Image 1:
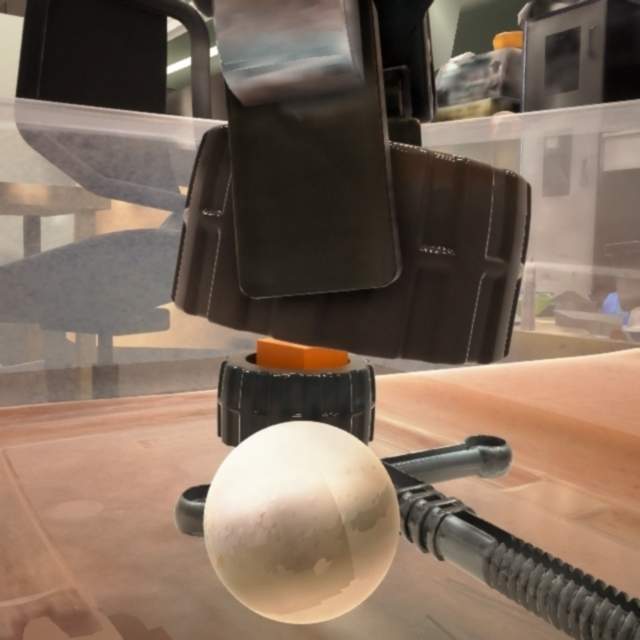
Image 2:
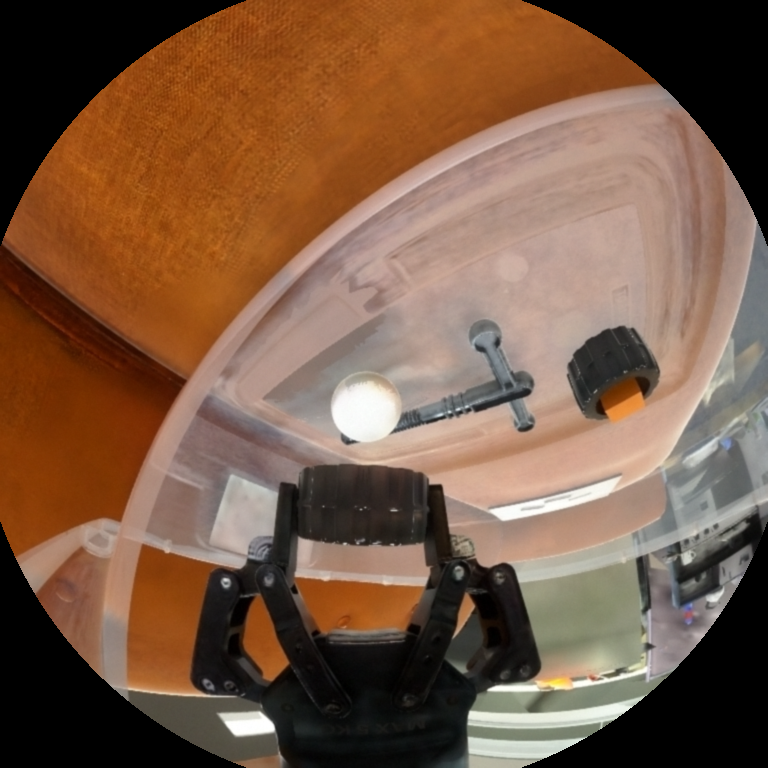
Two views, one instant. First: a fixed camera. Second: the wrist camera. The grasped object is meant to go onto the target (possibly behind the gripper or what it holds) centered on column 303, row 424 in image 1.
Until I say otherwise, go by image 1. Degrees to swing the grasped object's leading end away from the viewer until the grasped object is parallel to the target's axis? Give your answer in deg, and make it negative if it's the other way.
-2
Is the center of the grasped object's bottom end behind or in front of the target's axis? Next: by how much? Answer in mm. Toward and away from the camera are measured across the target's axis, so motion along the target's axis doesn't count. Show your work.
Image 1: leading end at (338, 328), target at (303, 424)
Image 2: leading end at (364, 476), target at (365, 437)
Let g be the gap along the axis, d the offset away from image 1's camera, and s the offset to the right in image 1
s ≈ 6.1 mm
In image 1 it looks 17.5 mm out along the axis: 0.98 g + 0.21 d = 17.5
In image 2 it looks 0.0 mm across the axis (right is positive): 0.99 d + 0.16 s = 0.0
Solving: g = 18.1 mm, d = -1.0 mm
Final answer: in front, 1.0 mm
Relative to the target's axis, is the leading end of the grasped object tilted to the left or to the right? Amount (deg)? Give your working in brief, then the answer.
Leading end at (338, 328)
10 mm back along its center line: (347, 275)
If it were straight, that would be at (339, 274)
The difference has a component of 8.0 px to the right
At about 5.5 px/mm, that's 8.0 / 5.5 = 1.5 mm
Its back end leans asin(1.5 / 10) = 9° that way, so its leading end points to the left
Final answer: left, 9°
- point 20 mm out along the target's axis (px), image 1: (305, 317)
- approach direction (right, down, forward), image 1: [-0.02, 1.00, 0.08]
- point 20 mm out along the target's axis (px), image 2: (364, 476)
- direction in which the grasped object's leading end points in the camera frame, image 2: [0.02, -0.87, 0.49]
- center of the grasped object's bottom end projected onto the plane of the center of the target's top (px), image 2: (365, 443)
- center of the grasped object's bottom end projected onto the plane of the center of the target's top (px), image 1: (336, 426)
